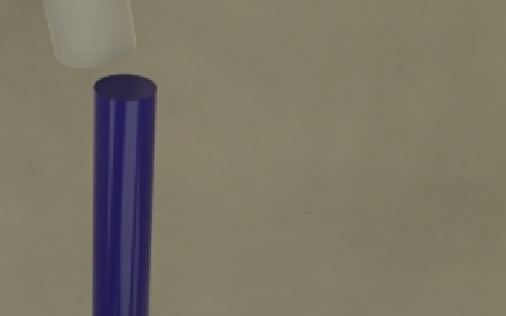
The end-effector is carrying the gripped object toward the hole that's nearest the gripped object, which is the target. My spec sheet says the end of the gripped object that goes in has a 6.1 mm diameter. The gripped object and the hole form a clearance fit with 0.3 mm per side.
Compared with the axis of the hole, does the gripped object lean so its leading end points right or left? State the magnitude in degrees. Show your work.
Leading end at (125, 87)
20 mm back along its center line: (121, 257)
If it were straight, that would be at (154, 244)
The difference has a component of 34.2 px left
At about 9.32 px/mm, that's 34.2 / 9.32 = 3.7 mm
Its tail end leans asin(3.7 / 20) = 11° that way, so its leading end points right
=> 11° right
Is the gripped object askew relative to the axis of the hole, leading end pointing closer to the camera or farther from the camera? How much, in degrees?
4° farther
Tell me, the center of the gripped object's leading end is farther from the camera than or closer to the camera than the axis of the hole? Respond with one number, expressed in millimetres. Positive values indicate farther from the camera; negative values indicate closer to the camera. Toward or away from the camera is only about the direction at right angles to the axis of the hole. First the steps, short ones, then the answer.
Leading end at (125, 87), hole at (95, 47)
Gap along the axis ≈ 1.2 mm
Pushed straight in, it lands at (123, 76)
Its miss has a component of 33.0 px closer to the camera
Scale that way ≈ 4.91 px/mm
Offset = 33.0 / 4.91 = 6.7 mm
=> -6.7
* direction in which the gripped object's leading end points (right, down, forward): [0.03, -0.86, -0.50]
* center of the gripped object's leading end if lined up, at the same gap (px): (97, 58)
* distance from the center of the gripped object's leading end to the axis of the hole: 7.0 mm
